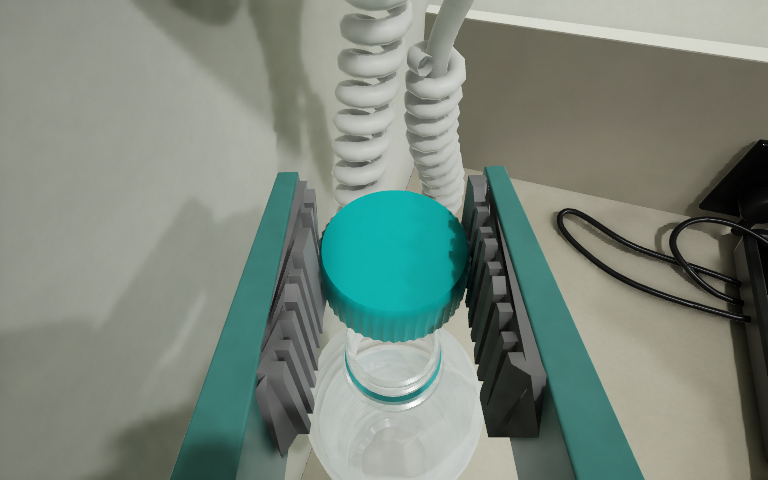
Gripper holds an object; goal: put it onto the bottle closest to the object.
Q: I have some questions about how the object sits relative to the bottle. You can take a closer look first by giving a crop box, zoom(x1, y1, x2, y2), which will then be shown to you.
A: zoom(220, 180, 510, 470)
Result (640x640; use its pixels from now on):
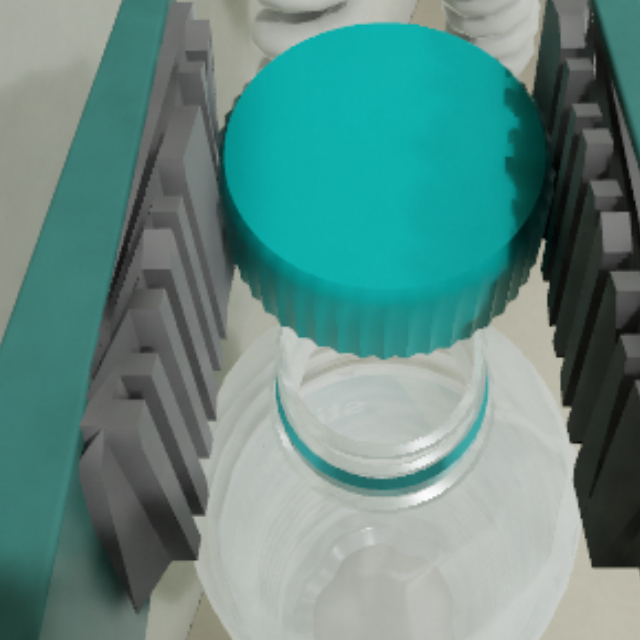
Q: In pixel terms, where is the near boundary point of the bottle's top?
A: [382, 458]
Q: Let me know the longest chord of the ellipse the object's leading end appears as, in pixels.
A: 315 px
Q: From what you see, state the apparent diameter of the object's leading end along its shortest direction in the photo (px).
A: 274 px
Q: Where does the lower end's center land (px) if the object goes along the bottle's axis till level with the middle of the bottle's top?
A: [385, 335]
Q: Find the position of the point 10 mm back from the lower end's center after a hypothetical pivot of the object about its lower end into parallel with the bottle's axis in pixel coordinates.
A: [383, 155]
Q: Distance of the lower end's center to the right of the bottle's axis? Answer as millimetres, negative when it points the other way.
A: +0.5
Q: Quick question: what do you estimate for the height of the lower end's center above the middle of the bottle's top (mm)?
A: 33.3 mm
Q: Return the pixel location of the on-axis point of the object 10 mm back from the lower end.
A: [384, 154]
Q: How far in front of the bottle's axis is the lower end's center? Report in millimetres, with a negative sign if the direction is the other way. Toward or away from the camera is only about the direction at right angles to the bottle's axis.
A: -1.7
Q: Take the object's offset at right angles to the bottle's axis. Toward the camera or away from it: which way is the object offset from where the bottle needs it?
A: Away
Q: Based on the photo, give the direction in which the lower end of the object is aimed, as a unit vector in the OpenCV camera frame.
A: [0.02, 0.57, 0.82]
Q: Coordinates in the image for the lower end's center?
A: [384, 209]
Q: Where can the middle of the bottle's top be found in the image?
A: [381, 348]
